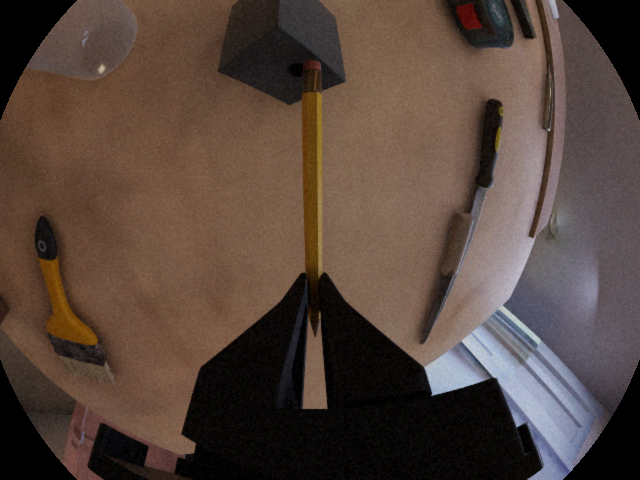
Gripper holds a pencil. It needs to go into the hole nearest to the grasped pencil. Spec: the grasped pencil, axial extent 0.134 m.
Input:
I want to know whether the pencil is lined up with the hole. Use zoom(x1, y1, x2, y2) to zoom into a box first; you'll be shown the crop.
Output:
zoom(270, 10, 390, 130)
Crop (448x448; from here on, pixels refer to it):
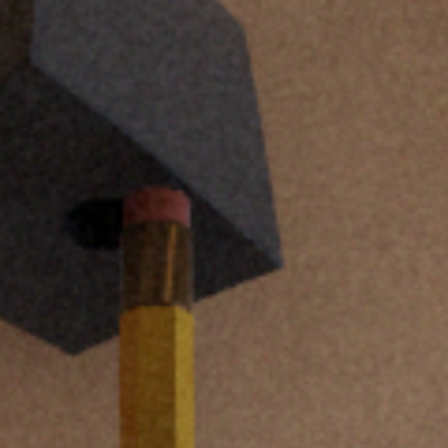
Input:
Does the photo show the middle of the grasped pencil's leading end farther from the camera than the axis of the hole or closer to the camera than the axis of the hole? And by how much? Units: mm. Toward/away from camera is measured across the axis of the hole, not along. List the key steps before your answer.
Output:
Leading end at [155, 198], hole at [107, 224]
Gap along the axis ≈ 4.2 mm
Pushed straight in, it lands at [154, 172]
Its miss has a component of 49.8 px closer to the camera
Scale that way ≈ 5.35 px/mm
Offset = 49.8 / 5.35 = 9.3 mm
Answer: Closer, 9.3 mm
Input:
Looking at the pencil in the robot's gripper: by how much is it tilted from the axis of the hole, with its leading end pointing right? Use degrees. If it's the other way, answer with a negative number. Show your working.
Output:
Leading end at [155, 198]
20 mm back along its center line: [156, 366]
If it were straight, that would be at [166, 342]
The difference has a component of 9.7 px left
At about 9.84 px/mm, that's 9.7 / 9.84 = 1.0 mm
Its rear end leans asin(1.0 / 20) = 3° that way, so its leading end points right
Answer: +3
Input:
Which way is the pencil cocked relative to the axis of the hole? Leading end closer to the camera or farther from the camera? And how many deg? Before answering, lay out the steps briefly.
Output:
If it were straight, the pencil would be seen about 48° from end-on
It's seen about 68° from end-on
Its rear end leans 68 - 48 = 20° farther from the camera, so its leading end points closer to the camera
Answer: Closer, 20°
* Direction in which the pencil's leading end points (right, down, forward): [-0.01, -0.93, -0.37]
